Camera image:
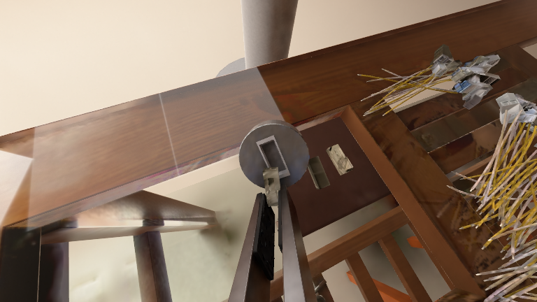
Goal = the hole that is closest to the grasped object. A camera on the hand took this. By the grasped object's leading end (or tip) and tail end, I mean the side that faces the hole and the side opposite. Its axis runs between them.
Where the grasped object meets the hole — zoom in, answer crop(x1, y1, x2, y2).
crop(220, 120, 350, 250)
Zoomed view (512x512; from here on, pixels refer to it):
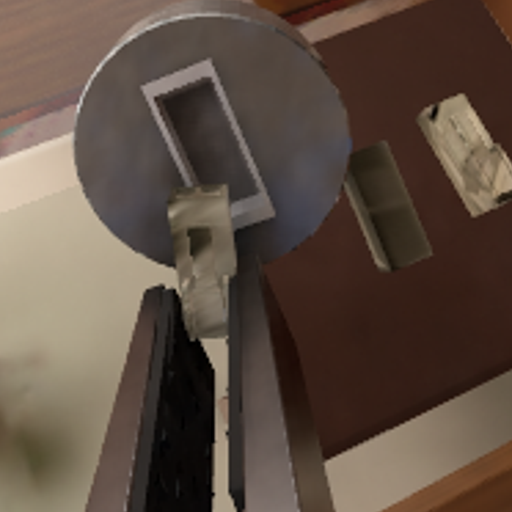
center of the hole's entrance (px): (210, 152)
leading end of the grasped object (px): (208, 252)
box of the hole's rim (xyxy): [152, 74, 265, 224]
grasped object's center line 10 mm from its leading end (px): (204, 275)
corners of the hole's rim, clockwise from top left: (152, 97), (209, 74), (265, 205), (210, 224)
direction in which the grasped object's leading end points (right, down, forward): [0.09, -0.23, 0.97]
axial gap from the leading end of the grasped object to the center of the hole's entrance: 0.65 cm
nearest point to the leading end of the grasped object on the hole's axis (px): (209, 164)
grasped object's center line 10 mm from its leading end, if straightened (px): (206, 279)
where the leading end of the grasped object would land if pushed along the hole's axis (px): (209, 237)
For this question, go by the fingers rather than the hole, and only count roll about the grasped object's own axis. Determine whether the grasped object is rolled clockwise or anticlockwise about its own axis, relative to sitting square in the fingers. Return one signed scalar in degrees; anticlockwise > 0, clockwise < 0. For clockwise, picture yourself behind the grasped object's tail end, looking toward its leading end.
-15
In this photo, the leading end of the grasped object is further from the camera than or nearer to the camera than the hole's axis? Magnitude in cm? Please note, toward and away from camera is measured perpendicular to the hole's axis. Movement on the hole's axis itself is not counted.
further, 1.86 cm
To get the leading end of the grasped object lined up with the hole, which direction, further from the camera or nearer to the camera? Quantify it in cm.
nearer, 1.86 cm
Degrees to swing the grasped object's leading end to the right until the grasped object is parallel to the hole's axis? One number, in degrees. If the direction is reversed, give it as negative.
-2
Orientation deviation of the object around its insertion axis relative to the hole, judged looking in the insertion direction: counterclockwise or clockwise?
clockwise
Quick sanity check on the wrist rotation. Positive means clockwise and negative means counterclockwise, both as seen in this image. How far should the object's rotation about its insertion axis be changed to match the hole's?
-15°
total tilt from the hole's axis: 5 degrees
